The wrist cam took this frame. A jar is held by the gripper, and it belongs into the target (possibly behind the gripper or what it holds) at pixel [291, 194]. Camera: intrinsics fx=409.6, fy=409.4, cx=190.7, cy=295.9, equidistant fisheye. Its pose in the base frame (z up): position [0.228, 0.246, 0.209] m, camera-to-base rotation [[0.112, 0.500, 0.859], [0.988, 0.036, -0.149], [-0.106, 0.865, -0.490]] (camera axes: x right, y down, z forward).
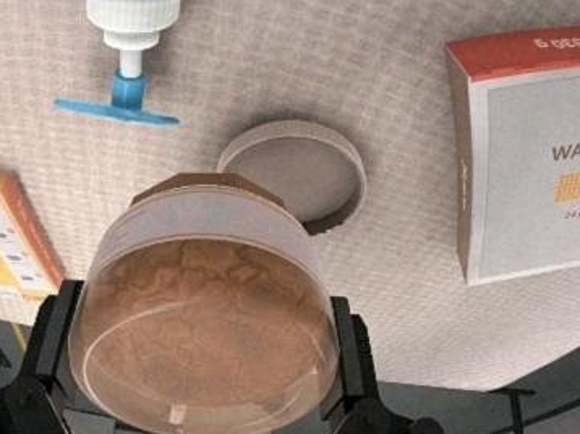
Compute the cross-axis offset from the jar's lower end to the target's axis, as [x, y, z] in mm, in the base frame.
[28.0, 38.3, 0.0]
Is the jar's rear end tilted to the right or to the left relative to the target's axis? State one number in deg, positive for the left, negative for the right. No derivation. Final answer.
-4
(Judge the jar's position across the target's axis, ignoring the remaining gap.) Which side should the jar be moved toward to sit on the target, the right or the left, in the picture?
right
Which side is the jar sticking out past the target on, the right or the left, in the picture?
left
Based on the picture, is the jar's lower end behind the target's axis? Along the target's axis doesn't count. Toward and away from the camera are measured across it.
No
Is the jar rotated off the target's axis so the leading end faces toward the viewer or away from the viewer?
Away
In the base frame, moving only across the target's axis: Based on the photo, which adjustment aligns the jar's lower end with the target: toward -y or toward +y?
+y
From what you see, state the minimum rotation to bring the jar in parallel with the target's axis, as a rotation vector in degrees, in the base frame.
[4, 15, 0]
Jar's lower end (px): (207, 254)
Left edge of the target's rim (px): (220, 192)
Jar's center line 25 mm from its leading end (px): (205, 298)
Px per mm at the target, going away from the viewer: 1.3
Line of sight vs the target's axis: 46°
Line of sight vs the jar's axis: 39°
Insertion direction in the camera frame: [0.11, -0.87, 0.49]
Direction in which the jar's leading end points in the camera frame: [0.06, -0.70, 0.71]
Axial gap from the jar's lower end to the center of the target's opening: 62.6 mm
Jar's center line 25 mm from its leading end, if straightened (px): (202, 309)
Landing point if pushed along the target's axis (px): (218, 153)
